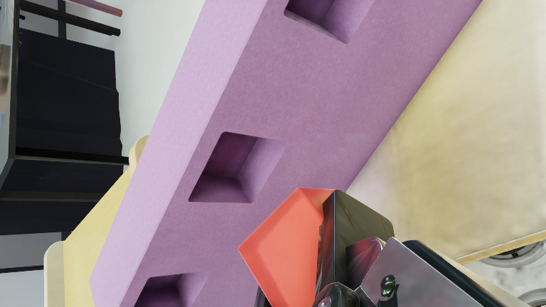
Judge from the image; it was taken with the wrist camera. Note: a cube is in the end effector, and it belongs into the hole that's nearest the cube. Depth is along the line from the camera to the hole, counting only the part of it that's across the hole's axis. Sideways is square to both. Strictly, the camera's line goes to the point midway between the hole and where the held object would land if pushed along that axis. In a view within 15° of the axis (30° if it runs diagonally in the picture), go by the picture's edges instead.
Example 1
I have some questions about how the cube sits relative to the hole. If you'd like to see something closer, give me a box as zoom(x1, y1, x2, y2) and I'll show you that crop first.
zoom(120, 50, 360, 290)
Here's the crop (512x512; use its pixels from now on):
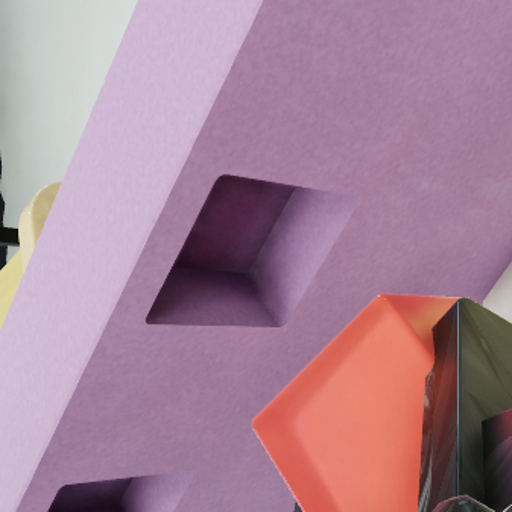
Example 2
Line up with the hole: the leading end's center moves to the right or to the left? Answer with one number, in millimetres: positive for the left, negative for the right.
5
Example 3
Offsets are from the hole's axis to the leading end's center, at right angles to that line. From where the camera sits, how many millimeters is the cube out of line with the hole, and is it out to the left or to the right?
5 mm, to the right
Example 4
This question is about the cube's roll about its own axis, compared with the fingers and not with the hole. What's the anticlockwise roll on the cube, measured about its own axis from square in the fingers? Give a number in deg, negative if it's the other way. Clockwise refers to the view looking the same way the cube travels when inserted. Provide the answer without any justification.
-10
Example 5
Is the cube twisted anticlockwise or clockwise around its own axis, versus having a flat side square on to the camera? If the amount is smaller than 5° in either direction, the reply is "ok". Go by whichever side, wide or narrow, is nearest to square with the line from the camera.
Anticlockwise
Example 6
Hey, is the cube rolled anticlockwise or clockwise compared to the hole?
Clockwise
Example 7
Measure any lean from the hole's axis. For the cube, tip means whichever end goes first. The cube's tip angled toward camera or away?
toward
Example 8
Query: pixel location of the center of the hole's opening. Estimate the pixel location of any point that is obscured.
(255, 258)
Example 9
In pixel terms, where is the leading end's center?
(363, 355)
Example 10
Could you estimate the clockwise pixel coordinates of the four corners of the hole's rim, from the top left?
(219, 173), (362, 197), (283, 327), (142, 324)
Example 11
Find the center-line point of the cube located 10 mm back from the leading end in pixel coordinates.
(400, 408)
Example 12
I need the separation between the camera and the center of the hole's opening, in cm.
14.8 cm
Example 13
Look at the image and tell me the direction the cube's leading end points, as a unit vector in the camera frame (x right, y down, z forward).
[-0.54, -0.72, 0.45]
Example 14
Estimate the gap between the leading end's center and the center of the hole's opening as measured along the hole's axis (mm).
29 mm
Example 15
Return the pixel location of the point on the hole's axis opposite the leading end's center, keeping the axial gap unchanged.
(334, 375)
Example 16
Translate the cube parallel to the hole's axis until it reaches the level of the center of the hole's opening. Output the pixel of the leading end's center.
(280, 241)
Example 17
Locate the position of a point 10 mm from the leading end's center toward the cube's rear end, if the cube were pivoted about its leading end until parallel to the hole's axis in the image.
(397, 403)
